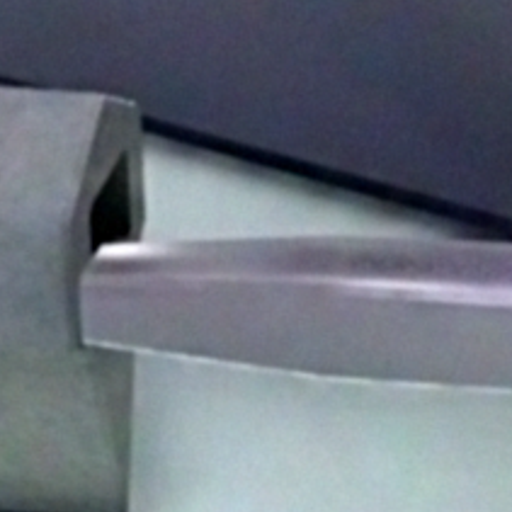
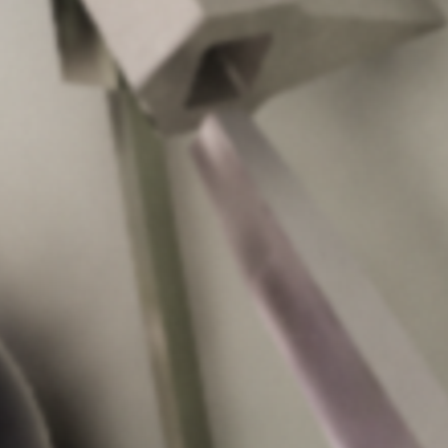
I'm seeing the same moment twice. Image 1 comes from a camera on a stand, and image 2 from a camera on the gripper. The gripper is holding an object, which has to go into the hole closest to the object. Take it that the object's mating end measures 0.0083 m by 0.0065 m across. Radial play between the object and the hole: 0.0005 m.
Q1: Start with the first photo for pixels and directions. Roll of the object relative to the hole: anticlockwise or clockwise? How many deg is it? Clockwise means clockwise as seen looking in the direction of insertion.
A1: 9 degrees clockwise

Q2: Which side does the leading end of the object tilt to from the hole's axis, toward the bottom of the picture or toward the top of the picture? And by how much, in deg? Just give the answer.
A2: 1 degree down

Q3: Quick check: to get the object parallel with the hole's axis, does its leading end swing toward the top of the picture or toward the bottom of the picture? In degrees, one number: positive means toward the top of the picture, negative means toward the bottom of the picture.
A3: 1

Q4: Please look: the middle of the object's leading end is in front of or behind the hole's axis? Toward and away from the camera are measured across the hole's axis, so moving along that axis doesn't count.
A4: In front

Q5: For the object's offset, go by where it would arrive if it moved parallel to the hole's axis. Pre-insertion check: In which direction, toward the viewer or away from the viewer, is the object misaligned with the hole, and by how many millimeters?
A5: Toward the viewer, 6.2 mm
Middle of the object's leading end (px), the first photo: (92, 292)
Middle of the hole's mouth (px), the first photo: (111, 221)
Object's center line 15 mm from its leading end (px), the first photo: (320, 304)
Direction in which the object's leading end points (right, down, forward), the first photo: [-1.00, -0.05, 0.03]
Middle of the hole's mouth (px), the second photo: (228, 71)
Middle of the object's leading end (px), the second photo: (217, 130)
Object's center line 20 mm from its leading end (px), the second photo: (312, 293)
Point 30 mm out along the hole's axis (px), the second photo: (393, 327)
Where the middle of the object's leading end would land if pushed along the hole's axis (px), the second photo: (213, 123)
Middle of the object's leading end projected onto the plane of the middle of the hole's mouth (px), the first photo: (77, 291)
